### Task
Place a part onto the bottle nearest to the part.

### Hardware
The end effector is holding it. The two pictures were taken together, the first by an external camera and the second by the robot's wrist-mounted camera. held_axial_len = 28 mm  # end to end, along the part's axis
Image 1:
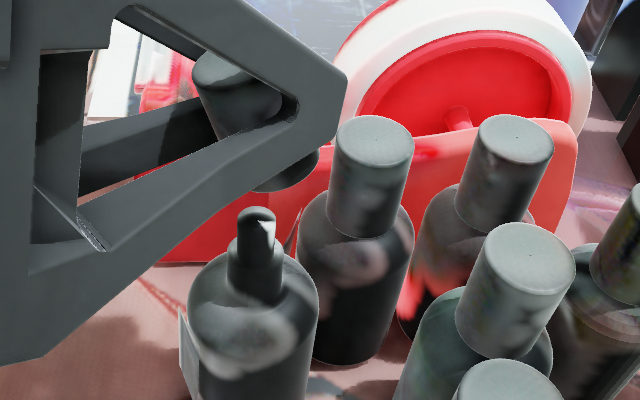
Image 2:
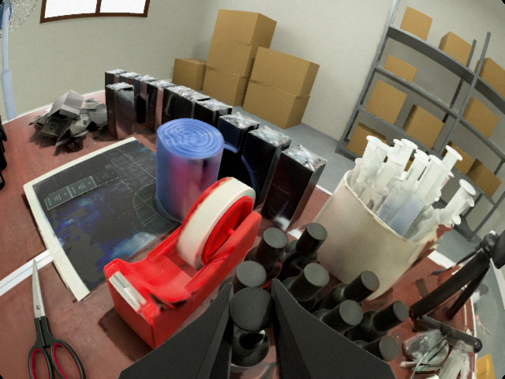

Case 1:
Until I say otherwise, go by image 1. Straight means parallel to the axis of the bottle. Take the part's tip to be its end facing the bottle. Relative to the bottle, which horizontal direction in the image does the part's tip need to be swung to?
Left
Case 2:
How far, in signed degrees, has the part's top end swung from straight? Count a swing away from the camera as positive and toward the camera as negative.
+4°
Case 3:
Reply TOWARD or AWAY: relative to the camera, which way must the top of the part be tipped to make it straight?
TOWARD
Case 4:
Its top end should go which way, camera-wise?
Toward the camera.
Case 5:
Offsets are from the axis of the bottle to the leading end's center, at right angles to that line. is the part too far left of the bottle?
no
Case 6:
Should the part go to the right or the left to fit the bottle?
It should go to the left.
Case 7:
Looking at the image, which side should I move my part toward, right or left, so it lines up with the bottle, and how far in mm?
Left, 4 mm
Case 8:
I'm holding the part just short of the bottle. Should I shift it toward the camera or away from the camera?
I should shift it toward the camera.
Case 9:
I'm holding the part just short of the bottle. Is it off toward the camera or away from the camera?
It's off away from the camera.
